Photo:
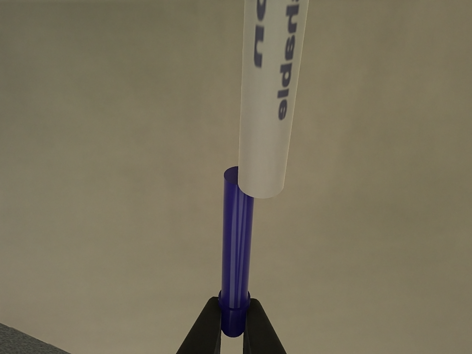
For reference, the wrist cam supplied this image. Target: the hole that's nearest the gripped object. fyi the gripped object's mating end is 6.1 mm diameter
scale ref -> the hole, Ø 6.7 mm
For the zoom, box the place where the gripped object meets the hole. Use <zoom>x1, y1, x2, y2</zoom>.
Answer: <zoom>140, 100, 350, 310</zoom>
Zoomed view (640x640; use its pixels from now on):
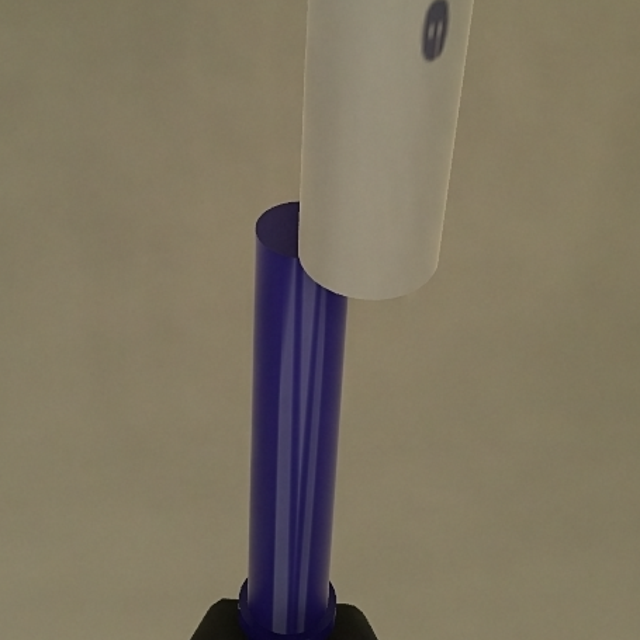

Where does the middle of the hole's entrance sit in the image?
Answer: (368, 251)

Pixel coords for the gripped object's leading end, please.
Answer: (303, 229)

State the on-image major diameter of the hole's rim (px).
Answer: 117

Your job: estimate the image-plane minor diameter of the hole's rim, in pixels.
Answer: 76

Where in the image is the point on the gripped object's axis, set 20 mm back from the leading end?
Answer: (294, 455)

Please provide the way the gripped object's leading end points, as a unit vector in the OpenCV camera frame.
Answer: [0.03, -0.80, -0.59]

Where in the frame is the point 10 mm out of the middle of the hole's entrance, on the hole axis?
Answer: (358, 370)

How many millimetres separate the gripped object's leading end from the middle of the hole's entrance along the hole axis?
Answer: 2 mm

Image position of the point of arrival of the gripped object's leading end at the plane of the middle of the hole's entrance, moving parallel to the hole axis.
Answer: (304, 209)

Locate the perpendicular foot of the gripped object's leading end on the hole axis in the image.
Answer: (366, 271)

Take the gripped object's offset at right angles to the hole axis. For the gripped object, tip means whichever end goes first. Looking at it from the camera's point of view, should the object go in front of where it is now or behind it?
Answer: front

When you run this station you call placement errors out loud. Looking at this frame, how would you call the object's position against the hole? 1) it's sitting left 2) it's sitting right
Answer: 1

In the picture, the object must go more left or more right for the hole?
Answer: More right

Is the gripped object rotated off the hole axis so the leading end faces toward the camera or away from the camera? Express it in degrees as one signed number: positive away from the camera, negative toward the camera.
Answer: 4

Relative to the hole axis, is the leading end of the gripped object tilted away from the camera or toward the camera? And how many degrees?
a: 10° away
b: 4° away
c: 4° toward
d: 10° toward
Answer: b
